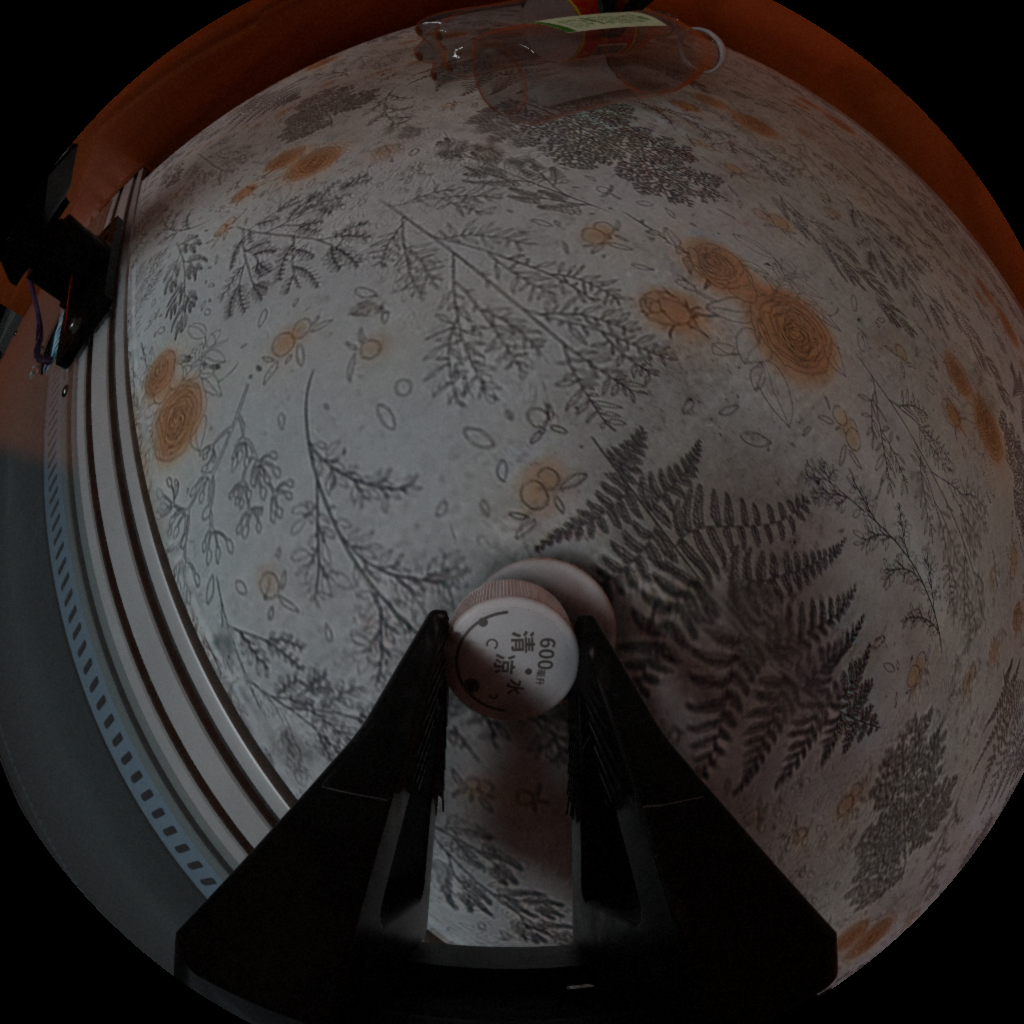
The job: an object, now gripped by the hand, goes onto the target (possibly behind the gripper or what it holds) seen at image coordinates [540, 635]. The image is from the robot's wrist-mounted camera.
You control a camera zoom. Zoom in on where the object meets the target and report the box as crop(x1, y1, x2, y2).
crop(320, 440, 710, 830)
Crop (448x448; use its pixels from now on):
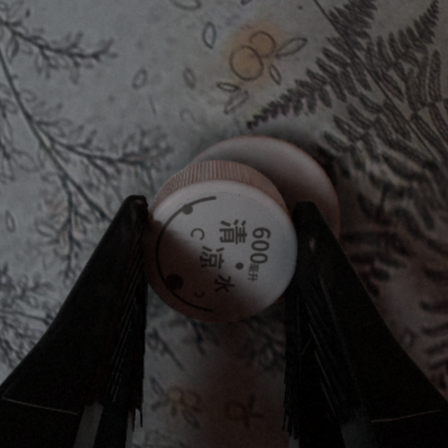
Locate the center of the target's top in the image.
(253, 224)
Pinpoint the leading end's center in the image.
(218, 228)
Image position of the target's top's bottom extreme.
(252, 308)
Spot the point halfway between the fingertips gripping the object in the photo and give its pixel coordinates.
(220, 216)
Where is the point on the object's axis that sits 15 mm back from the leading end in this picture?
(220, 256)
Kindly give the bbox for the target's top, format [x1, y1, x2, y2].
[165, 136, 340, 307]
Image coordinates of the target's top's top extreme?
(253, 135)
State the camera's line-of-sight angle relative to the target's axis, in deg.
9°
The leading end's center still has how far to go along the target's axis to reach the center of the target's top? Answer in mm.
Can't tell exactly when looking along the axis: probably 0 to 10 mm. A side view would help.
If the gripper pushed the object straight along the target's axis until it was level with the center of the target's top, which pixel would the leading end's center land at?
(219, 225)
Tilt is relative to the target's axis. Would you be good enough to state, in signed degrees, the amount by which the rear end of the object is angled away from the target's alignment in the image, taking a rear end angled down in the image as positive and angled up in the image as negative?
+10°
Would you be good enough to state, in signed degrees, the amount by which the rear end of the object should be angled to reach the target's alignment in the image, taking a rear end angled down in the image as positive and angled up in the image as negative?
-10°
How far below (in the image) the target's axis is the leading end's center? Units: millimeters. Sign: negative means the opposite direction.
0.3
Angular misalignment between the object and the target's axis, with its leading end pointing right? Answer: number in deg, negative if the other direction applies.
-5
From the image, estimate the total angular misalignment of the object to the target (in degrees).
11°
